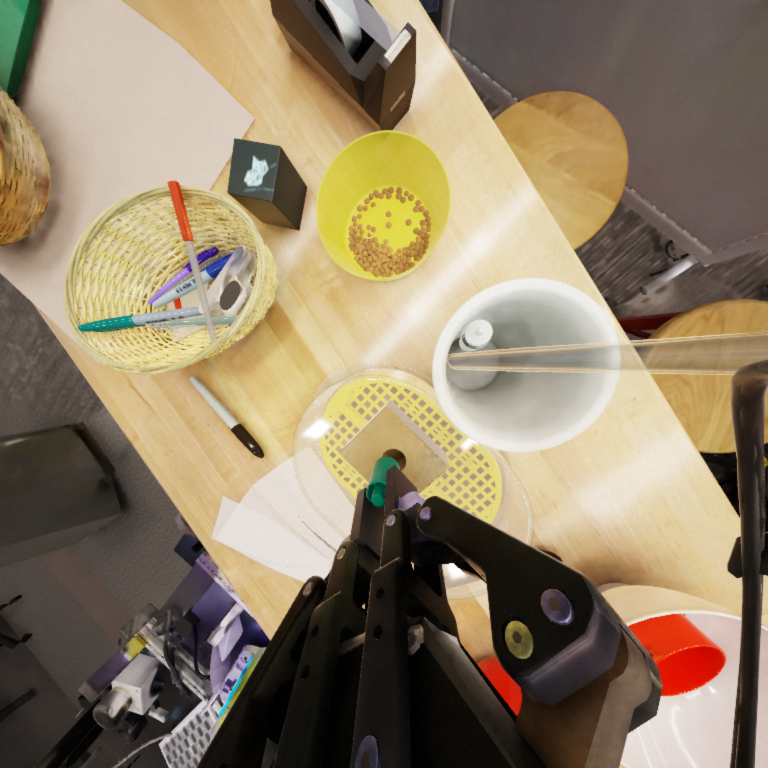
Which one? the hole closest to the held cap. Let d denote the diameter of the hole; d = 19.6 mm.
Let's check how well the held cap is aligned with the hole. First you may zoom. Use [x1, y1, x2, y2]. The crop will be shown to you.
[340, 420, 440, 520]
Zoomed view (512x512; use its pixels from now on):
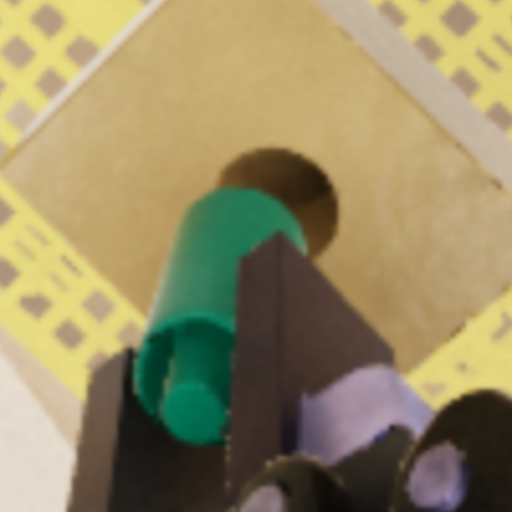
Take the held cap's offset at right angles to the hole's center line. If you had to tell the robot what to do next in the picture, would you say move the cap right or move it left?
I'd say move it right.
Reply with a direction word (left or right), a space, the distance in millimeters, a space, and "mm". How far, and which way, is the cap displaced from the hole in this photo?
left 3.4 mm
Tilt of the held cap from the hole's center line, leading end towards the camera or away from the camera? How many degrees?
0°
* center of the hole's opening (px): [274, 209]
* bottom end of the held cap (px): [239, 250]
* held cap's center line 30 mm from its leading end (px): [203, 381]
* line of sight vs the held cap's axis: 29°
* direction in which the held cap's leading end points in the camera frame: [0.15, -0.13, 0.98]
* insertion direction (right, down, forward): [0.14, -0.12, 0.98]
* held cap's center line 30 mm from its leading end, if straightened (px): [205, 379]
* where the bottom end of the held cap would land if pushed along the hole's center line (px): [253, 200]
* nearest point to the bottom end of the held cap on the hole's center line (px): [262, 260]
